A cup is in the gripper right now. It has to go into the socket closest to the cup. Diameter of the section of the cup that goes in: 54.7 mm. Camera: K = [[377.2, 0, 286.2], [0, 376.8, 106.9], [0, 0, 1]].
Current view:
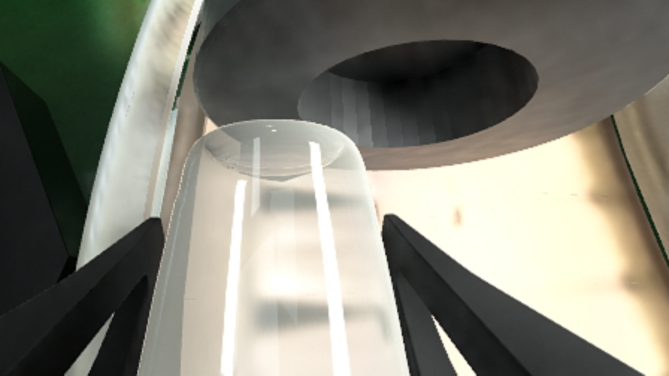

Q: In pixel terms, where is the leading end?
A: (274, 148)

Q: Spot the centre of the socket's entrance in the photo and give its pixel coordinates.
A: (408, 107)

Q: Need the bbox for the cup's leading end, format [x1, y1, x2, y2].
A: [194, 115, 354, 171]

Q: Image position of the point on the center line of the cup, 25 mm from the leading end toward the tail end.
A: (274, 238)

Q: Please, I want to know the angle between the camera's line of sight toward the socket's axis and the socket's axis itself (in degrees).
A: 64

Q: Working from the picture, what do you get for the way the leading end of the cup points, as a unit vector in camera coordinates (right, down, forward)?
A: [-0.01, -0.90, 0.44]

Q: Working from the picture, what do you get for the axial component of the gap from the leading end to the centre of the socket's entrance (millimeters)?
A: 5.8

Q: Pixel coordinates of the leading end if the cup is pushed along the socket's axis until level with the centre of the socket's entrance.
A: (275, 130)

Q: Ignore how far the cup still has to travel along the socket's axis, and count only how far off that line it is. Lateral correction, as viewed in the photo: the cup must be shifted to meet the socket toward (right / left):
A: Right

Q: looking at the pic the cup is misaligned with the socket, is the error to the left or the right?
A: to the left

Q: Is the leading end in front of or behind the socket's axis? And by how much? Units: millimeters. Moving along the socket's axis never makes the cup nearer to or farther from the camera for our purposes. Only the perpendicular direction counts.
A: 11.4 mm behind

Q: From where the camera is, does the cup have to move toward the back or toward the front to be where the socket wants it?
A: front

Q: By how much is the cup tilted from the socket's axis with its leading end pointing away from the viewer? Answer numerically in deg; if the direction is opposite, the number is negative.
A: -1
